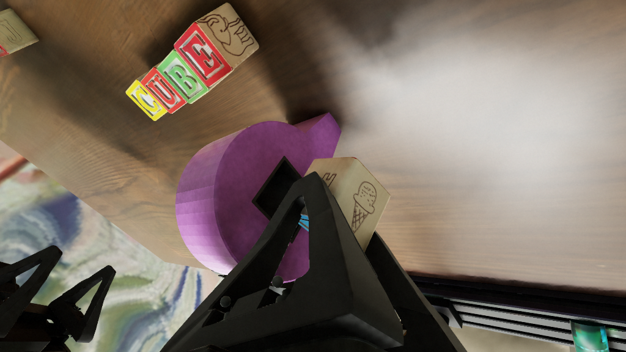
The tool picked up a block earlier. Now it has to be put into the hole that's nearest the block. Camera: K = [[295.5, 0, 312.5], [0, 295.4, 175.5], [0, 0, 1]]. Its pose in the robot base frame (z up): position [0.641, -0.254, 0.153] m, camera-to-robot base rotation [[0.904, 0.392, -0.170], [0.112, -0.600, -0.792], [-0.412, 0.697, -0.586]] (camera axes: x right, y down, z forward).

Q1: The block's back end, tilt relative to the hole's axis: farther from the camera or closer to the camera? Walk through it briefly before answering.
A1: Leading end at (317, 201)
20 mm back along its center line: (345, 204)
If it were straight, that would be at (349, 197)
The difference has a component of 4.7 px closer to the camera
At about 1.33 px/mm, that's 4.7 / 1.33 = 3.5 mm
Its back end leans asin(3.5 / 20) = 10° that way, so its leading end points farther from the camera
=> Closer
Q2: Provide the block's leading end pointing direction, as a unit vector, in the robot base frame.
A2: [-0.69, -0.69, -0.23]
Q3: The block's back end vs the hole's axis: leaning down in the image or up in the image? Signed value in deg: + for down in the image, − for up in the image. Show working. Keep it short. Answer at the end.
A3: Leading end at (317, 201)
20 mm back along its center line: (345, 204)
If it were straight, that would be at (349, 197)
The difference has a component of 6.3 px down in the image
At about 2.24 px/mm, that's 6.3 / 2.24 = 2.8 mm
Its back end leans asin(2.8 / 20) = 8° that way, so its leading end points up in the image
=> 8
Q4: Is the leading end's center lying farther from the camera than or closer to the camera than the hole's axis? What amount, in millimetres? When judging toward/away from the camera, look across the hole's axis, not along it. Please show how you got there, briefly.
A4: Leading end at (317, 201), hole at (288, 199)
Gap along the axis ≈ 21.5 mm
Pushed straight in, it lands at (288, 204)
Its miss has a component of 0.4 px closer to the camera
Scale that way ≈ 1.36 px/mm
Offset = 0.4 / 1.36 = 0.3 mm
=> Closer, 0.3 mm
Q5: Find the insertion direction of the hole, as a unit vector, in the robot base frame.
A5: [-0.72, -0.69, 0.00]
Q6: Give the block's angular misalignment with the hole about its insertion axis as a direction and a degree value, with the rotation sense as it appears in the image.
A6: anticlockwise 8 deg
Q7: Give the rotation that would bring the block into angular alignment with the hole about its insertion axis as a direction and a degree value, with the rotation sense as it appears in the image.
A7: clockwise 8 deg
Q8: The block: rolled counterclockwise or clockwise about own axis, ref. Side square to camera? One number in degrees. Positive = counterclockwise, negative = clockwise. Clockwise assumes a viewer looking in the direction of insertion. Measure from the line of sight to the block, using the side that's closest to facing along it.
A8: -28
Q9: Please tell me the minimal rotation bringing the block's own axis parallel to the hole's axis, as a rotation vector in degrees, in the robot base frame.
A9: [-9, 9, -1]
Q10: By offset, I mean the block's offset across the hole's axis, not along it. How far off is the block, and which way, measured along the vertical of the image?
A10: 2.7 mm toward the bottom
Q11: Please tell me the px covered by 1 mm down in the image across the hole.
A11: 1.8
